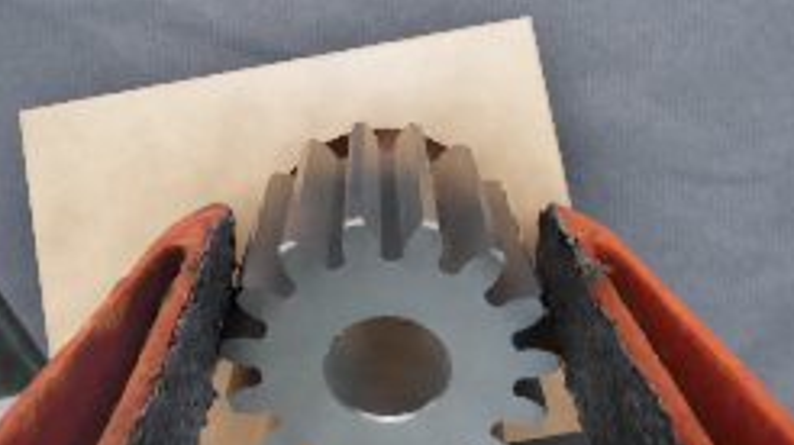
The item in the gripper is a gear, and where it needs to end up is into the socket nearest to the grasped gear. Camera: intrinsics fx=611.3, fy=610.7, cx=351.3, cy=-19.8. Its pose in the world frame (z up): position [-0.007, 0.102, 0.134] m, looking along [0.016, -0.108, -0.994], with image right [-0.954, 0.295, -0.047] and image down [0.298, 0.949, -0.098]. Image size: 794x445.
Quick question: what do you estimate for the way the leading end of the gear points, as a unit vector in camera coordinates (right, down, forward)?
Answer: [0.03, -0.24, 0.97]
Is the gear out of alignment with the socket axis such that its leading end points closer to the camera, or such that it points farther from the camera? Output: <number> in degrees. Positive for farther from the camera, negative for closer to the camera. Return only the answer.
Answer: -19.3
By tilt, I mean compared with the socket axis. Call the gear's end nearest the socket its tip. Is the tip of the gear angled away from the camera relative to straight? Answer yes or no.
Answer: no
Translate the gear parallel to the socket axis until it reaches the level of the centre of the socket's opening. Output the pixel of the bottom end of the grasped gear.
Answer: (383, 219)
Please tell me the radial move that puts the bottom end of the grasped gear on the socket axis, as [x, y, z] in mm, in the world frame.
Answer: [1.6, 5.4, 0.0]
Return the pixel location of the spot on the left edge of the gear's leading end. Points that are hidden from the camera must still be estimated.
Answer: (254, 237)
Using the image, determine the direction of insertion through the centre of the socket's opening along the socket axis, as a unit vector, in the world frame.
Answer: [0.00, 0.00, -1.00]
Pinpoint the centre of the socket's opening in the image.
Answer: (383, 252)
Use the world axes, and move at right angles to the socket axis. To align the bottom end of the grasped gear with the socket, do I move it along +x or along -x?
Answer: +x
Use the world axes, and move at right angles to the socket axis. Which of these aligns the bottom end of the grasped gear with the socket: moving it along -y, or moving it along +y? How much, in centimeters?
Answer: +y, 0.54 cm
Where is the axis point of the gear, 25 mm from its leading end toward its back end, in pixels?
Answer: (387, 368)
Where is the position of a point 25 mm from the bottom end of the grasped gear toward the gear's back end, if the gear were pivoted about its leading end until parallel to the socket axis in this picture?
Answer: (384, 302)
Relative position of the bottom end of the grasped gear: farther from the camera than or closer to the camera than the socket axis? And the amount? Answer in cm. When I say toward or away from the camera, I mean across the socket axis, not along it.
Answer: closer, 0.56 cm
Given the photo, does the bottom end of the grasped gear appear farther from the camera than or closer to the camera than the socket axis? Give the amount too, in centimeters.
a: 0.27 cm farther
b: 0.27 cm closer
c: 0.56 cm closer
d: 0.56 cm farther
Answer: c
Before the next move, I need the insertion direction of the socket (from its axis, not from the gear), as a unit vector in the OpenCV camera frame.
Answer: [0.05, 0.10, 0.99]
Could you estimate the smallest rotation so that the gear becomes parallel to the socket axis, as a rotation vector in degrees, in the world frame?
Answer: [19, -5, 0]
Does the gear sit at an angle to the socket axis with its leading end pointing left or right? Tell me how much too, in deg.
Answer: left, 0.6°
